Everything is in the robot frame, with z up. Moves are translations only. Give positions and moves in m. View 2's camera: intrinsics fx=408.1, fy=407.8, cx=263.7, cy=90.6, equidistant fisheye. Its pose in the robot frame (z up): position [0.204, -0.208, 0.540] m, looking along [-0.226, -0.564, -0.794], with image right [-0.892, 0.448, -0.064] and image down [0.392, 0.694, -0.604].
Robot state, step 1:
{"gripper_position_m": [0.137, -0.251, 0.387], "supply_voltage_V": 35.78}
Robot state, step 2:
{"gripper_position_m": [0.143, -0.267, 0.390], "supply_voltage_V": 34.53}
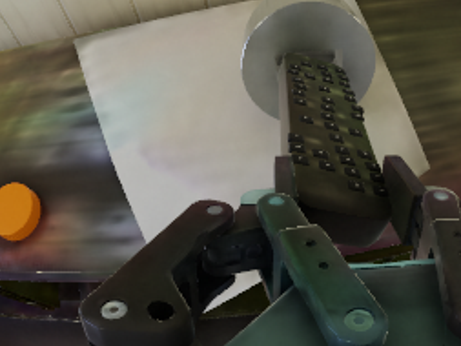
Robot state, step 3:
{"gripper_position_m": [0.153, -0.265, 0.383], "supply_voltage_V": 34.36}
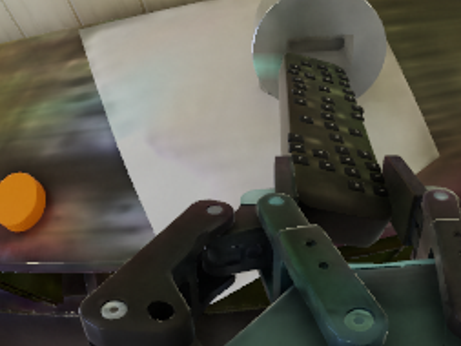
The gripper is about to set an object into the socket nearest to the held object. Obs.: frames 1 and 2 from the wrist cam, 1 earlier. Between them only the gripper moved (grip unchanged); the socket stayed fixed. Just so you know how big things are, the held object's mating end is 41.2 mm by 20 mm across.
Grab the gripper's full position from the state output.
[0.153, -0.265, 0.383]
